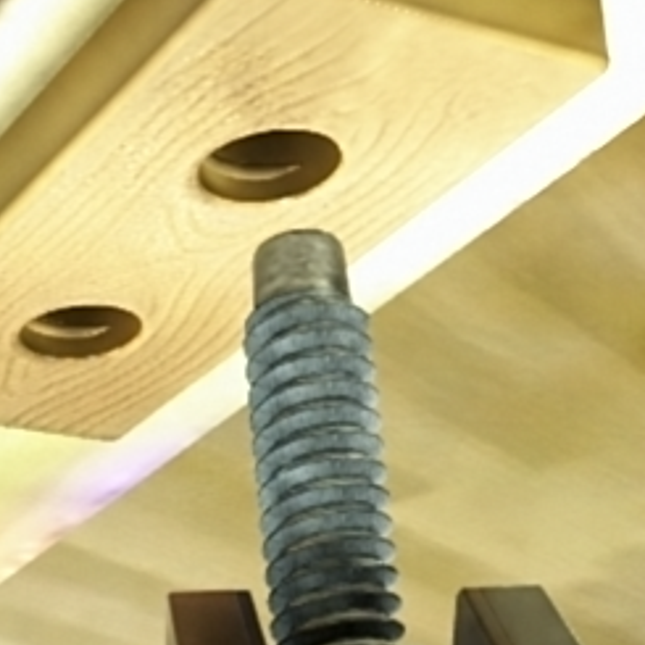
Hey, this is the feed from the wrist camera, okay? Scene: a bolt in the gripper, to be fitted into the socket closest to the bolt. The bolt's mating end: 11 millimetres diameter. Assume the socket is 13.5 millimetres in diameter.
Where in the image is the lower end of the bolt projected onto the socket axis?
(282, 279)
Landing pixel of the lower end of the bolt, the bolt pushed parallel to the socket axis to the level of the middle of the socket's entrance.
(284, 136)
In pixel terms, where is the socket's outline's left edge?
(197, 180)
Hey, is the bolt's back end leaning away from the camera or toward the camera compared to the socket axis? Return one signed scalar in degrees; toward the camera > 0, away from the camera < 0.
3
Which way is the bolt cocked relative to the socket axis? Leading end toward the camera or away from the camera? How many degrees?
3 deg away
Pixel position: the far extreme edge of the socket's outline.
(274, 204)
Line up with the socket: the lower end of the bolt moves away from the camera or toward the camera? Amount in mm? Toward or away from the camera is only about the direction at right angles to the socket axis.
5.5 mm away
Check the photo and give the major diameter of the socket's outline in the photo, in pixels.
146
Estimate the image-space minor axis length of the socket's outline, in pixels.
72
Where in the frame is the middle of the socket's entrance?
(270, 169)
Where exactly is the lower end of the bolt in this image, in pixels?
(297, 249)
